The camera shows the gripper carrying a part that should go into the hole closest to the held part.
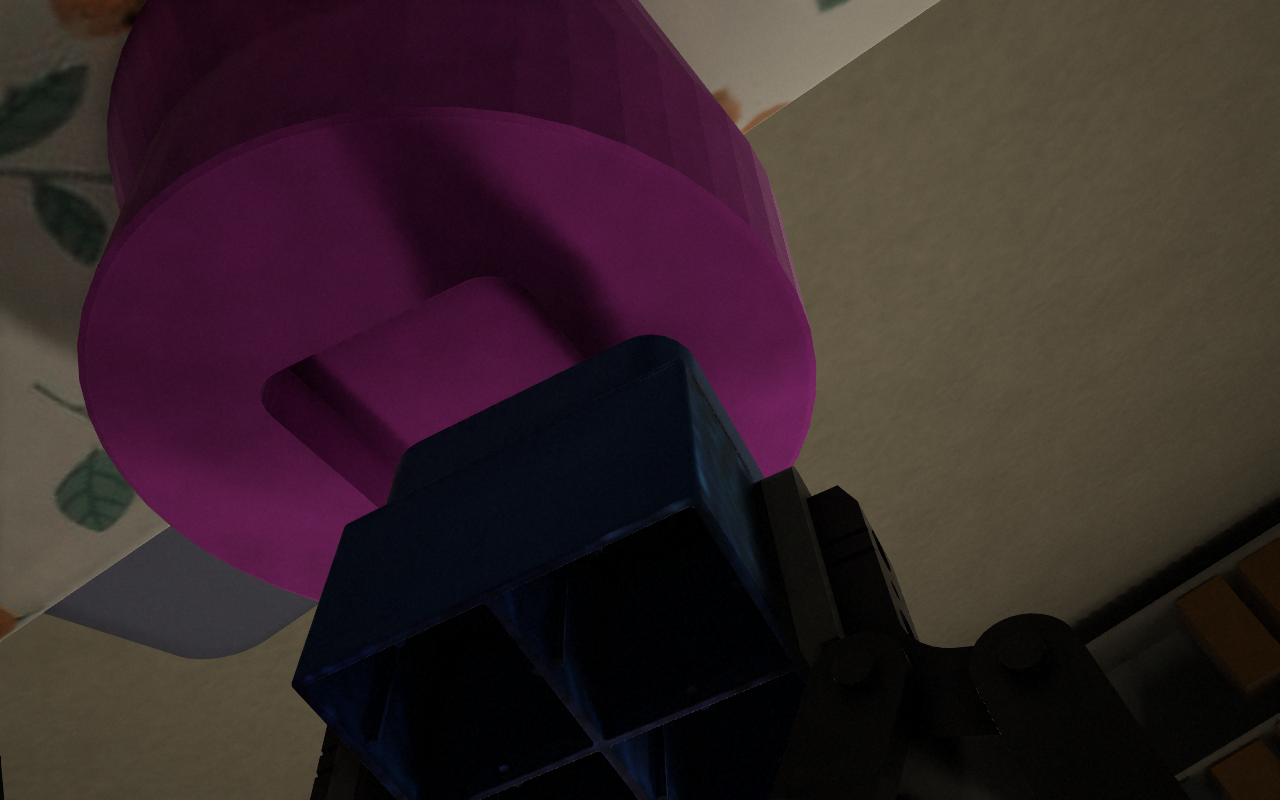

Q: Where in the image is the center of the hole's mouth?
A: [461, 423]
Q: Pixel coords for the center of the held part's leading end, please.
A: [603, 513]
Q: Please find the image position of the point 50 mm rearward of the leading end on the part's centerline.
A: [601, 720]
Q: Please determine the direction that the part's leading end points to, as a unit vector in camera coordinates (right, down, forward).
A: [-0.02, -0.50, 0.87]
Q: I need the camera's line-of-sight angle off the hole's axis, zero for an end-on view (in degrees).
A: 47 degrees
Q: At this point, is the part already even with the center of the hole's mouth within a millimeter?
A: no
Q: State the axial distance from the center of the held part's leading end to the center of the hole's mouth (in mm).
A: 29.1 mm
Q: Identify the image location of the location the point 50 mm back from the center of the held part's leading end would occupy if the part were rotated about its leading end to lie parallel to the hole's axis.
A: [618, 775]
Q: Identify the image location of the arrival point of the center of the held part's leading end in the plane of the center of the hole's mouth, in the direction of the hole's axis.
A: [596, 398]
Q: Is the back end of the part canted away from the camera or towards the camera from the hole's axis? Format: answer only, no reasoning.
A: towards
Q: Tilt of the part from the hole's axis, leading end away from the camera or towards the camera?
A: away
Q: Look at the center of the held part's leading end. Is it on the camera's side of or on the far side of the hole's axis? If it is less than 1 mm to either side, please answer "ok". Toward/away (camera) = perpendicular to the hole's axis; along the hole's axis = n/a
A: camera's side
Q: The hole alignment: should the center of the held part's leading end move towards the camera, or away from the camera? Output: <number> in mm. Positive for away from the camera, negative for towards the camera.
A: 7.2
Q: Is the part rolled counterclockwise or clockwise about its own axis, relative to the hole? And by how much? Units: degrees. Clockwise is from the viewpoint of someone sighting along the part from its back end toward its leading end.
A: clockwise, 1 degree
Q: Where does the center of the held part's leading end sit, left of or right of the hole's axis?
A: right
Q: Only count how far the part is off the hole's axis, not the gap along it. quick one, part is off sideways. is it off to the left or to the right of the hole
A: to the right
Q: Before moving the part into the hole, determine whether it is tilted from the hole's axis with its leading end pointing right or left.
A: right
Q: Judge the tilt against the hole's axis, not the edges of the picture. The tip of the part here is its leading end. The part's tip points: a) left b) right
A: b
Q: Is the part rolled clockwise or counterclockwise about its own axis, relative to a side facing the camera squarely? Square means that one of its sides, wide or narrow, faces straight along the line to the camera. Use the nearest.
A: counterclockwise
